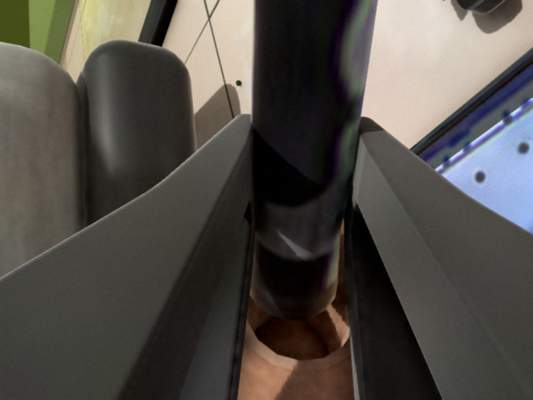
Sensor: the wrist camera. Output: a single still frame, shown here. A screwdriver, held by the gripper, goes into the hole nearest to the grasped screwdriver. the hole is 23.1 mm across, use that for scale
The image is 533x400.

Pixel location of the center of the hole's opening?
[301, 304]
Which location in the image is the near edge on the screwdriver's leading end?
[282, 322]
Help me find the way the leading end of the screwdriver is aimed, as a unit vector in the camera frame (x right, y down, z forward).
[-0.01, 0.74, 0.67]
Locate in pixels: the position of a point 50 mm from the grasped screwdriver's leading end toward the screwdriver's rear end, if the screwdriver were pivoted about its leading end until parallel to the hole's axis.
[330, 100]
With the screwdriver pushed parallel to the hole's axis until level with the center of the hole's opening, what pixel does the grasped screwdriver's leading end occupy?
[290, 291]
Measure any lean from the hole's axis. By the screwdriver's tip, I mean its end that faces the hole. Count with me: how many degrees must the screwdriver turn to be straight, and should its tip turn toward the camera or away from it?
9 degrees, away from the camera.
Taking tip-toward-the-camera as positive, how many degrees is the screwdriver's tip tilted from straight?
9 degrees
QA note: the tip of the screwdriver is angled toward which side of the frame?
Right
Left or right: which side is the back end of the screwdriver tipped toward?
Left
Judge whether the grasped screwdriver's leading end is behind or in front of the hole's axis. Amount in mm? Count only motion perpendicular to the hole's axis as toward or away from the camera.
behind, 2.3 mm
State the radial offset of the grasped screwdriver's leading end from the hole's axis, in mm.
3.6 mm
